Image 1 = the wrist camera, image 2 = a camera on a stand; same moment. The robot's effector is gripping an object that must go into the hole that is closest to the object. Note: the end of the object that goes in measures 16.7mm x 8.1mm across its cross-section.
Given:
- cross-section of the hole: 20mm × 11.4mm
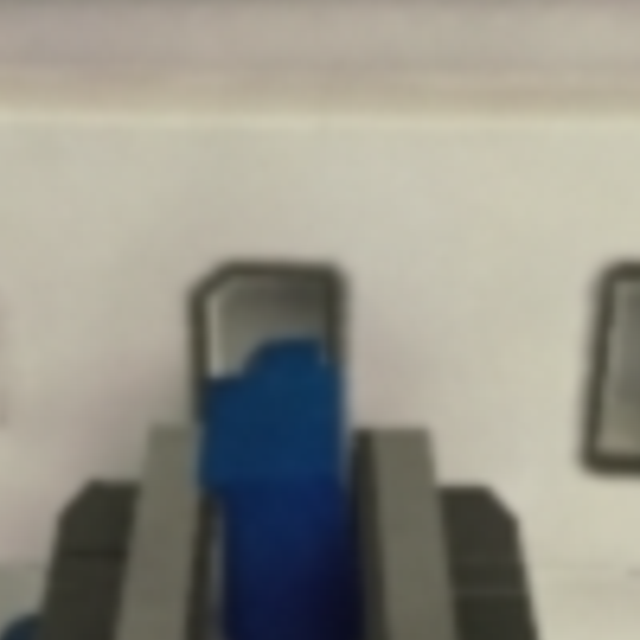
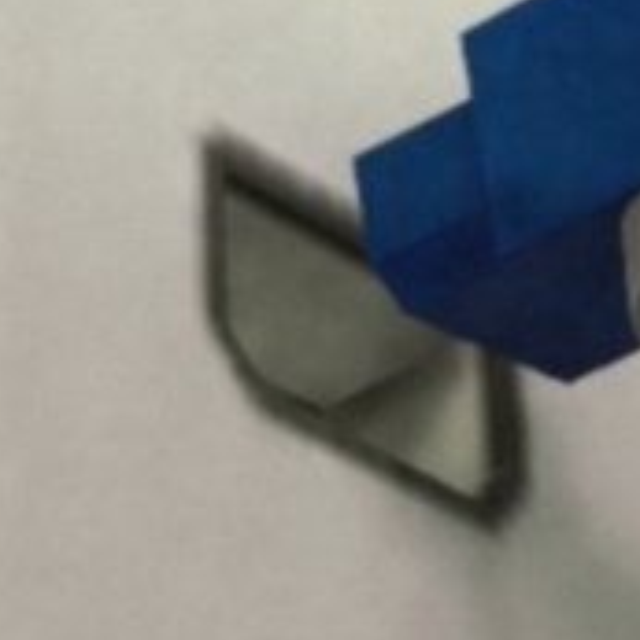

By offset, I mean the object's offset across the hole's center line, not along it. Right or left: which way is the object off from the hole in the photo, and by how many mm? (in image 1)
Right, 2.5 mm
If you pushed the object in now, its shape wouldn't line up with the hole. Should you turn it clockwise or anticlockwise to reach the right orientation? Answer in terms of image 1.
Turn it clockwise.
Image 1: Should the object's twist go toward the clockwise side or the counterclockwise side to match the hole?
clockwise
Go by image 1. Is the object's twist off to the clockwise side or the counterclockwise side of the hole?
counterclockwise
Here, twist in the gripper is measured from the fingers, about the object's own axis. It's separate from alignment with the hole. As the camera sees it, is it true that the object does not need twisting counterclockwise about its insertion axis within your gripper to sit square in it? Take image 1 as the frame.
Yes
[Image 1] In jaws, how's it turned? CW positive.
-7°
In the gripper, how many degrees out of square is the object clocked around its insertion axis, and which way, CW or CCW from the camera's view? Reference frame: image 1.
7° CCW
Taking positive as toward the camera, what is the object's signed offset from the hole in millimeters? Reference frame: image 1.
-2.1 mm
